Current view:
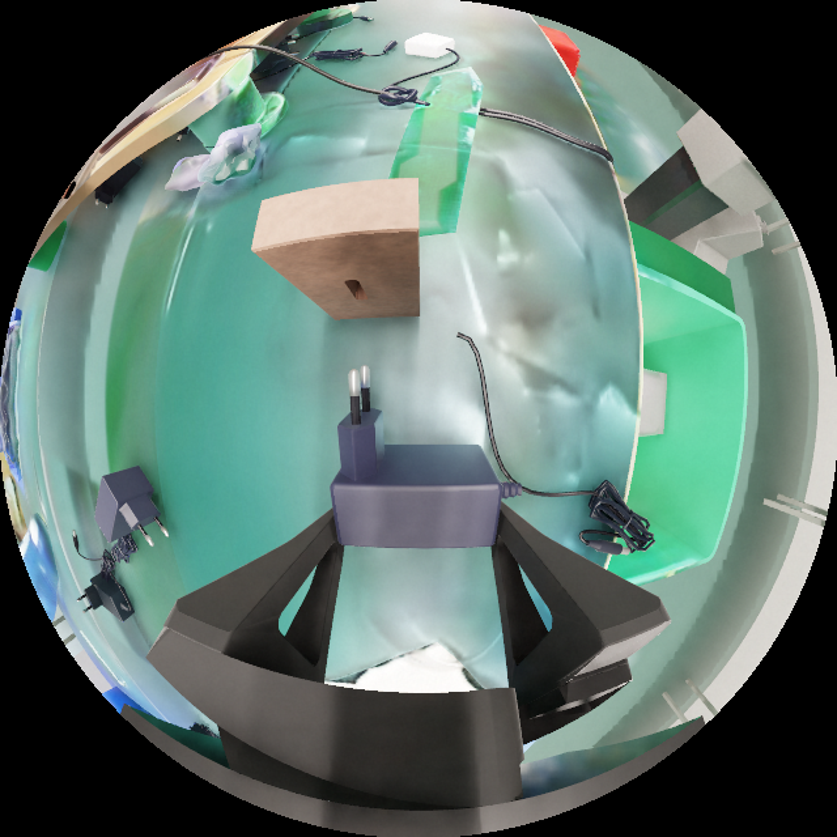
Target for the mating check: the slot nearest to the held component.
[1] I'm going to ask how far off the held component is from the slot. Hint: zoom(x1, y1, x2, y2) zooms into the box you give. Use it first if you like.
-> zoom(130, 170, 550, 590)
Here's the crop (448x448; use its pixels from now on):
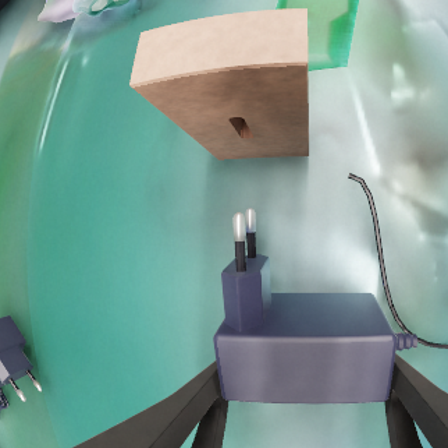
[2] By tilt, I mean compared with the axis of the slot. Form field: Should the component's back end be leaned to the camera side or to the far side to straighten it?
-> The back end should be leaned 10° to the camera side.
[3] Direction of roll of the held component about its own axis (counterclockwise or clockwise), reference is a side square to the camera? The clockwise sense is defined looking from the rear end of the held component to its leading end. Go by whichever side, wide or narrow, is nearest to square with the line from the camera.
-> Counterclockwise
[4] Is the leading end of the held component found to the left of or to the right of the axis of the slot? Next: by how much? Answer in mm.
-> 2 mm right
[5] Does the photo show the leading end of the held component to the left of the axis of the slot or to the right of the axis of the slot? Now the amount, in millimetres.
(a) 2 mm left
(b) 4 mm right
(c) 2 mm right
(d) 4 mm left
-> c
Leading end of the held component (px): (244, 210)
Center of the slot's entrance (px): (242, 128)
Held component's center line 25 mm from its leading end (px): (247, 279)
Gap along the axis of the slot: 31 mm
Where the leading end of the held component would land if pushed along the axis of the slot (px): (246, 124)
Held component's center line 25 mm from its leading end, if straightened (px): (246, 282)
